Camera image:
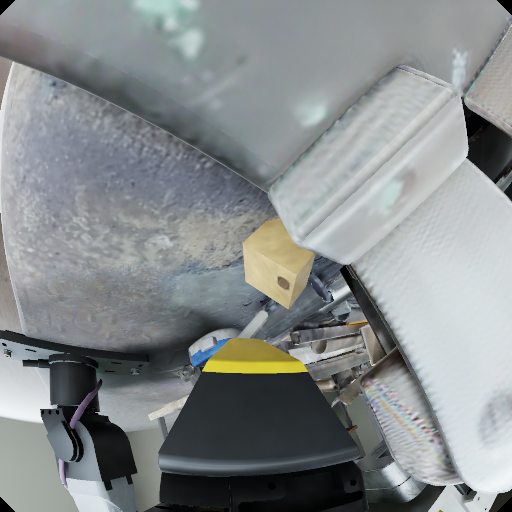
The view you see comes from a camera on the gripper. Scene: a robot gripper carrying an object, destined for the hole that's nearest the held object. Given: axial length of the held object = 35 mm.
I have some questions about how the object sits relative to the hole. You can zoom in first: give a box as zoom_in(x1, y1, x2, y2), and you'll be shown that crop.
zoom_in(220, 260, 320, 360)
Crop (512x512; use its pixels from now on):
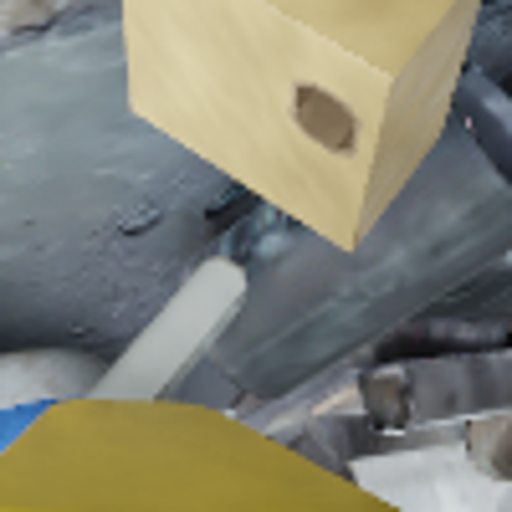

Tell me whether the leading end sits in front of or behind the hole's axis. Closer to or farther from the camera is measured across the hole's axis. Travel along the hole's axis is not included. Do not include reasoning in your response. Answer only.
In front

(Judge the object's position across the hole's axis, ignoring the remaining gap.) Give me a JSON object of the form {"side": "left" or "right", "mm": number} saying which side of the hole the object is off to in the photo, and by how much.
{"side": "right", "mm": 3.2}

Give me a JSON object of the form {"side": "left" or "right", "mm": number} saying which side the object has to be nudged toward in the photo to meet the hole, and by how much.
{"side": "left", "mm": 3.2}

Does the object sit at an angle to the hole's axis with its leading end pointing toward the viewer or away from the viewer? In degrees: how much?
16.7° away

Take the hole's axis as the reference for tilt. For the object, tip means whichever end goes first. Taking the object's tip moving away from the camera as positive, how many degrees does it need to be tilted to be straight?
-16.7°

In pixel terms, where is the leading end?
[230, 275]

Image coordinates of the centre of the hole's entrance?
[324, 118]

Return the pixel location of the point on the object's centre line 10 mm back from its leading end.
[180, 334]

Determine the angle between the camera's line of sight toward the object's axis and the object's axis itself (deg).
52.9

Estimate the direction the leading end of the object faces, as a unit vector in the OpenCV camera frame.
[0.53, -0.46, 0.71]

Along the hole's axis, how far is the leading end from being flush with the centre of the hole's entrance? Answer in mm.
25.0 mm

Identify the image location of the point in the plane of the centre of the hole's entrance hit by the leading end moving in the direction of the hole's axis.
[358, 119]

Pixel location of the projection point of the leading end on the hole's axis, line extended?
[197, 269]

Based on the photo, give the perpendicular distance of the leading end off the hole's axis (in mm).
6.0

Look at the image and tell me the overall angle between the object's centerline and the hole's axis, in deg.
16.7
